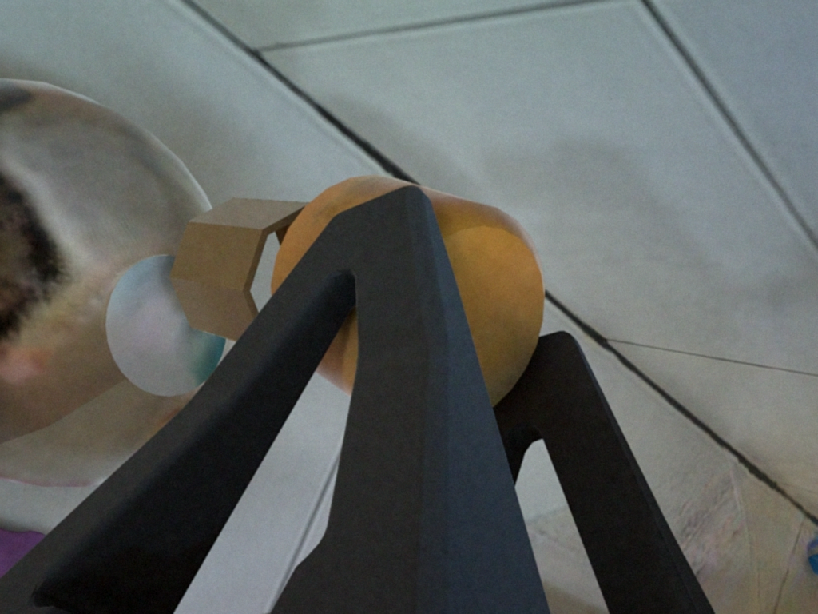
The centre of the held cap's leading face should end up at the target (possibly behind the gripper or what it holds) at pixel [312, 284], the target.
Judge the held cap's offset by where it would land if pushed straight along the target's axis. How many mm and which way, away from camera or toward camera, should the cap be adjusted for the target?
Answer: 3 mm away from the camera.
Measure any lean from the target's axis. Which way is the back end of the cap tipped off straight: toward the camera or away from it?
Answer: The back end is tipped toward the camera.
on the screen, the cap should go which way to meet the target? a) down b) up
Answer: a
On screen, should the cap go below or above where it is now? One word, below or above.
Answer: below
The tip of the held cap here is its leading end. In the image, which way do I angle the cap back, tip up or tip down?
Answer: Tip down
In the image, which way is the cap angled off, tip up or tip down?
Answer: Tip up
